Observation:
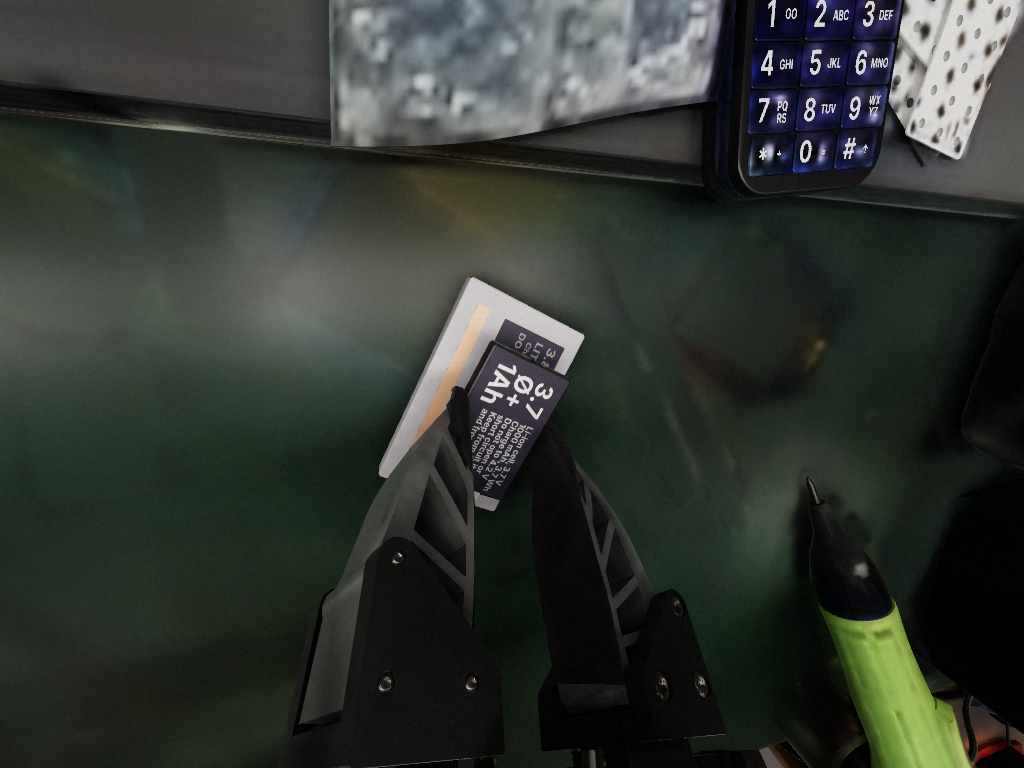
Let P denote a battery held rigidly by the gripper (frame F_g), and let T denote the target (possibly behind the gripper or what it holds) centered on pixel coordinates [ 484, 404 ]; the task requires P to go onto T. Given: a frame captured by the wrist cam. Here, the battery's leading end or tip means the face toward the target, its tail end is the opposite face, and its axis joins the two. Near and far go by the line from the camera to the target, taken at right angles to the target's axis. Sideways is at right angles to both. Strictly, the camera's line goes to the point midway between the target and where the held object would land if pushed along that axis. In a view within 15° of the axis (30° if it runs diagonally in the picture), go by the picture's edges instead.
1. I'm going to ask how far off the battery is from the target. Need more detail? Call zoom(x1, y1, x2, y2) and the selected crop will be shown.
zoom(240, 160, 670, 590)
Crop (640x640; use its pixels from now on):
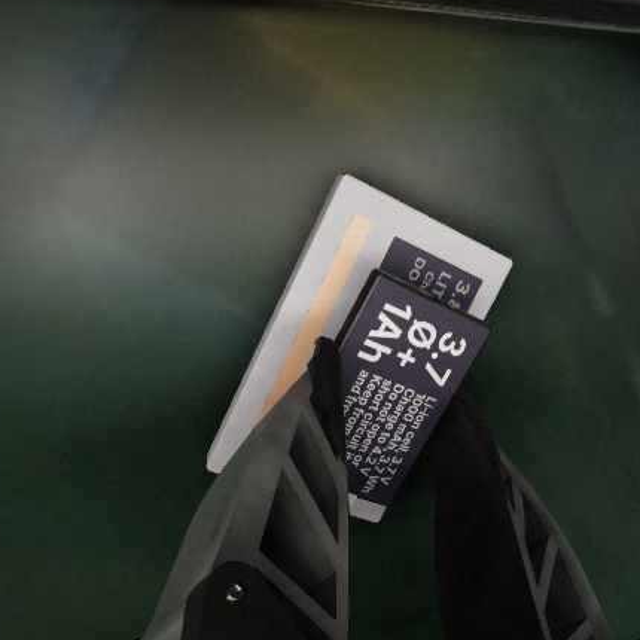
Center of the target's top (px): (363, 364)
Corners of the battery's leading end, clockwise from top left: (373, 265), (485, 321), (383, 497), (267, 462)
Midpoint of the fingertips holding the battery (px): (380, 388)
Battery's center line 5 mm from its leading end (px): (385, 400)
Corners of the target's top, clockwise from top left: (344, 170), (517, 261), (379, 526), (203, 471)
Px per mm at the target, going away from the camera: 3.5
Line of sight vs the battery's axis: 31°
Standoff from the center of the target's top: 19.1 mm
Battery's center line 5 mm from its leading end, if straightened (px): (383, 398)
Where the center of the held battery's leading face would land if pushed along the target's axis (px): (363, 365)
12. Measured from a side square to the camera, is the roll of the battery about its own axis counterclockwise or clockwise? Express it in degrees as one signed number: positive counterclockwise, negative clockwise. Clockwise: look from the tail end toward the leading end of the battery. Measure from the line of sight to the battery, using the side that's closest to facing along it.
+31
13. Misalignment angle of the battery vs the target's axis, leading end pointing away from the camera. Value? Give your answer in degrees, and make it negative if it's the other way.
-7
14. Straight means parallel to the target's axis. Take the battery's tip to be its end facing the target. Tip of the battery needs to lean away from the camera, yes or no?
Yes
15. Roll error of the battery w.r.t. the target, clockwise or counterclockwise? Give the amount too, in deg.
Clockwise, 1°
